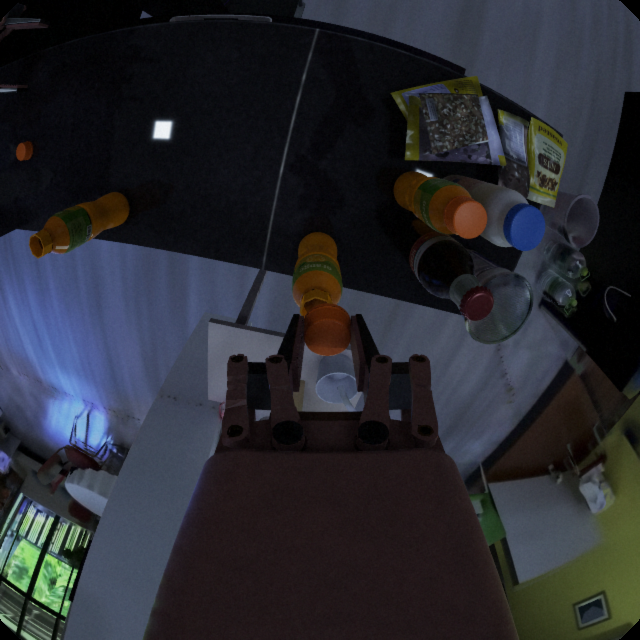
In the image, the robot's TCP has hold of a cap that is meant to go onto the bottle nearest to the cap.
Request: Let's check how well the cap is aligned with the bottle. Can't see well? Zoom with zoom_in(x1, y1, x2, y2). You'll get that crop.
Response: zoom_in(260, 240, 400, 380)
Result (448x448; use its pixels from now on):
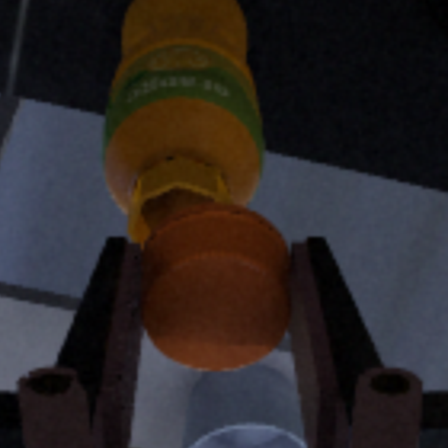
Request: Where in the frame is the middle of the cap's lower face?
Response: (215, 266)
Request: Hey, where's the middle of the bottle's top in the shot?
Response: (180, 229)
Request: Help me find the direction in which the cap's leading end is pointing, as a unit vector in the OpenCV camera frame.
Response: [0.00, -0.57, 0.82]
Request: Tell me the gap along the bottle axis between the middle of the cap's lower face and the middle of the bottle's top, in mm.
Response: 34.7 mm
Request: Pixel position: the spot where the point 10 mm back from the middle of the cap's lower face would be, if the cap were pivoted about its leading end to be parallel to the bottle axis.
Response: (216, 293)
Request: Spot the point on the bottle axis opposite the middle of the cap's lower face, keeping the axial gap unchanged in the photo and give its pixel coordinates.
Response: (179, 308)
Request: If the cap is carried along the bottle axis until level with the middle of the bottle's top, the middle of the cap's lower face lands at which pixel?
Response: (212, 190)
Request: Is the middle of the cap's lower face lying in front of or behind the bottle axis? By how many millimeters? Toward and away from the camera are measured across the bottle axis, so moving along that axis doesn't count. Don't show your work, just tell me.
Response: in front, 10.7 mm
